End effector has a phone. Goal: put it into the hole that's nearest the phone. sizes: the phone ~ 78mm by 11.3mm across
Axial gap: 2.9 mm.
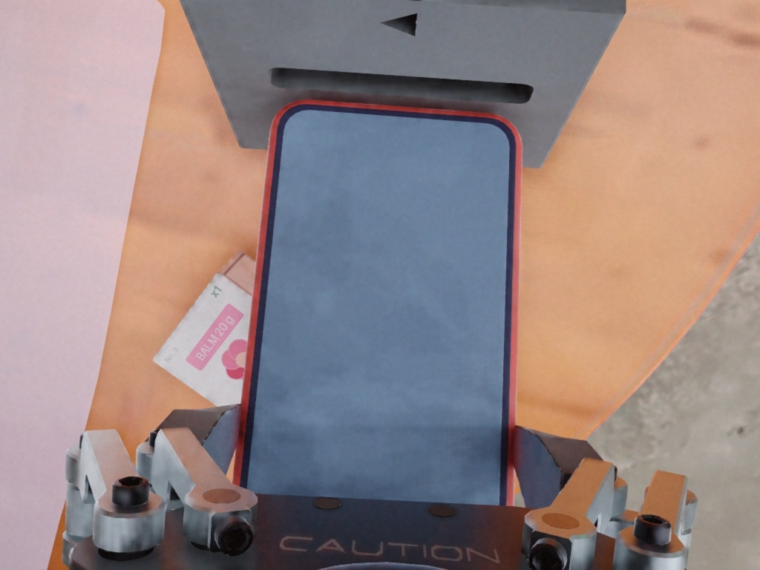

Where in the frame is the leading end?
[398, 111]

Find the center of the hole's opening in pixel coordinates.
[400, 85]

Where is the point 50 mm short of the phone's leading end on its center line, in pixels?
[388, 264]

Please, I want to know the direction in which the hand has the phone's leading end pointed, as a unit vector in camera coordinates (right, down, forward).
[0.07, -0.97, 0.24]

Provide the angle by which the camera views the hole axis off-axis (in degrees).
62°

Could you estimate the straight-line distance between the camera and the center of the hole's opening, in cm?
24.8 cm

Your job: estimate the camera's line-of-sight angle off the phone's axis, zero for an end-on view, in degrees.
64°

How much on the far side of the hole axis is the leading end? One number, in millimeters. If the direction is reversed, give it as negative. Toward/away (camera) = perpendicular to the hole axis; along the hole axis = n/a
11.1

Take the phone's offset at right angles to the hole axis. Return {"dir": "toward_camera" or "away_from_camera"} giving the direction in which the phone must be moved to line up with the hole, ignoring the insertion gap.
{"dir": "toward_camera"}

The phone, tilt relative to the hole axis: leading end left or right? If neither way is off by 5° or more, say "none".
none

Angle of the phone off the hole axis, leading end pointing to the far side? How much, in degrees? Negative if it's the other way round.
1
